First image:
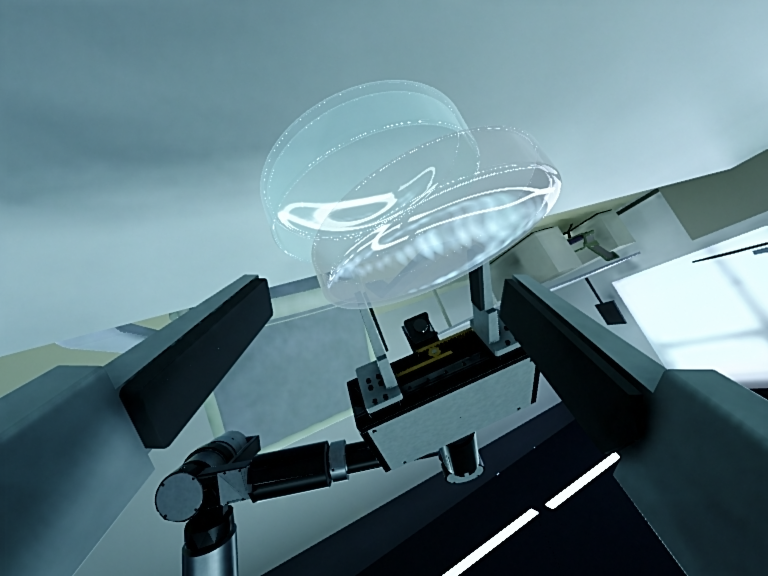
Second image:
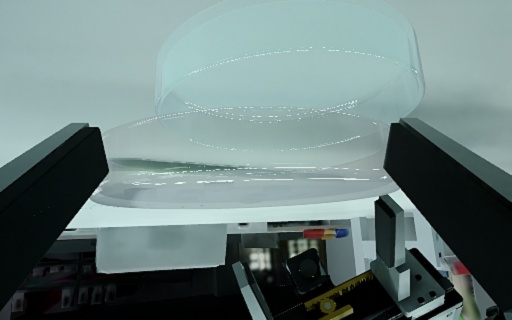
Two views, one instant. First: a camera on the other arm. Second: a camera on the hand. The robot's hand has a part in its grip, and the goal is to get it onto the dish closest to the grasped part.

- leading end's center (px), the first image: (423, 228)
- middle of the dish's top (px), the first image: (380, 214)
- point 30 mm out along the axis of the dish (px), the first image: (404, 270)
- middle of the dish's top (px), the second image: (286, 118)
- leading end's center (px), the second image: (246, 155)
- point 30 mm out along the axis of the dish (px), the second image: (292, 195)
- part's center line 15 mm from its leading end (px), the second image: (247, 194)
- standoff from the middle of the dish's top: 14 mm
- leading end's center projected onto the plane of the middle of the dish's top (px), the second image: (244, 120)
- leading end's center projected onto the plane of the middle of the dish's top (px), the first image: (412, 203)
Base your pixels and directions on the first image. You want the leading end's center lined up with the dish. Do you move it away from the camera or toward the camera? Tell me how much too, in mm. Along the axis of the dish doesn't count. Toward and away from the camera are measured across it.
toward, 4 mm
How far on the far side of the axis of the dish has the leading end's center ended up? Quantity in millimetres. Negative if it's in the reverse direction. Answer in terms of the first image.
4
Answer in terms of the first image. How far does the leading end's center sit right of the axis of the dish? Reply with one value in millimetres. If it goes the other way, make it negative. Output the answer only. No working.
15
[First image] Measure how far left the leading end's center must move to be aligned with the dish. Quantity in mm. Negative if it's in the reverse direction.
15
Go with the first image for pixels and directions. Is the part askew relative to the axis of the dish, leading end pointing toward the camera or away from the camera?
away
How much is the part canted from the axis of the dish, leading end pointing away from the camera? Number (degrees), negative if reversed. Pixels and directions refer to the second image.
-2
